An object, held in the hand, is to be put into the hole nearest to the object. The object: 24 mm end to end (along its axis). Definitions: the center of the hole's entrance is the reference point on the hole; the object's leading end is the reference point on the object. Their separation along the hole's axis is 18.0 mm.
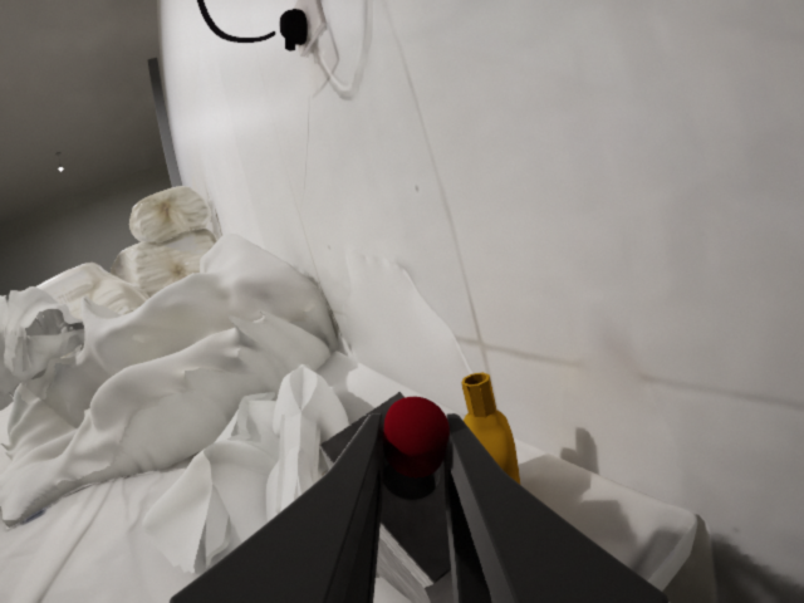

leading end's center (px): (413, 447)
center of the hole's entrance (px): (409, 471)
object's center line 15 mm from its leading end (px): (420, 434)
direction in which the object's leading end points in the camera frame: [-0.08, 0.55, 0.83]
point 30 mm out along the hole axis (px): (414, 435)
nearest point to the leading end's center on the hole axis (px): (412, 452)
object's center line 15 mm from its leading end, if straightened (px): (417, 426)
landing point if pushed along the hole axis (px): (410, 467)

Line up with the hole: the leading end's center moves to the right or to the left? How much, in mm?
0 mm

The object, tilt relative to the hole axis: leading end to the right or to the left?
left

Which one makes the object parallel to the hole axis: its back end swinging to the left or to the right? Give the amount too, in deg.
3.9 degrees left

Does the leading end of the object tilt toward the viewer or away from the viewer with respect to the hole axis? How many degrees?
8.1 degrees away

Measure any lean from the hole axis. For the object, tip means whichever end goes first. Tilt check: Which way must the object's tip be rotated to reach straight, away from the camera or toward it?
The tip must be rotated 8.1° toward the camera.
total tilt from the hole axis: 9.0 degrees
